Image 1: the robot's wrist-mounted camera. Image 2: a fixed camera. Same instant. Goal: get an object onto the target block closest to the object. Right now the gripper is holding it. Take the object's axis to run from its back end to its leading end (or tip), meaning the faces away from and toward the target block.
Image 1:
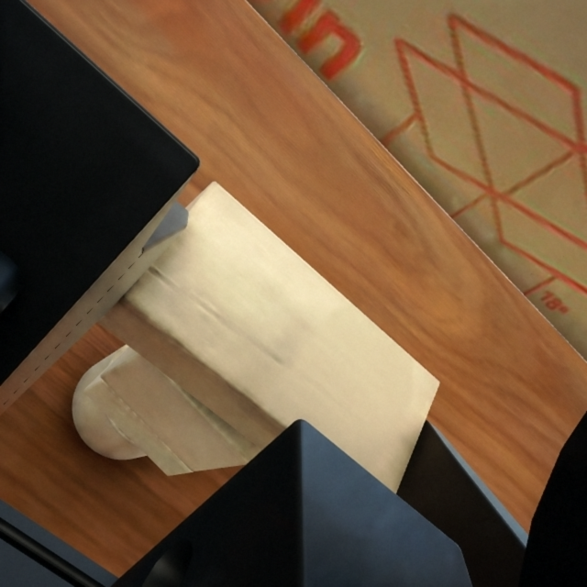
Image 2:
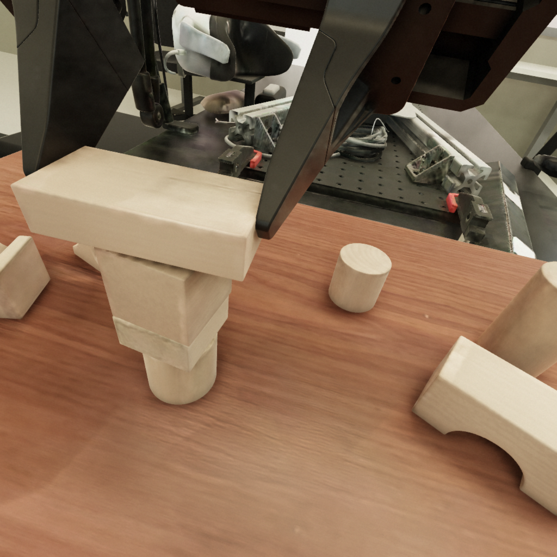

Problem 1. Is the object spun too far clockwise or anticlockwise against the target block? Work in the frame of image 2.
anticlockwise
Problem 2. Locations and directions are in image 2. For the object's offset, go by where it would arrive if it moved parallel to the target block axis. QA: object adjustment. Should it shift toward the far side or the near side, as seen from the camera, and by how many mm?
Near side, 1 mm
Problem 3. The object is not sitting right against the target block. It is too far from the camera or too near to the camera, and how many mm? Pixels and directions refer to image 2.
Too far from the camera, by 1 mm.
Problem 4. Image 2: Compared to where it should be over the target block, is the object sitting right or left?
left
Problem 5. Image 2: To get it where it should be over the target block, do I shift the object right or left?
right
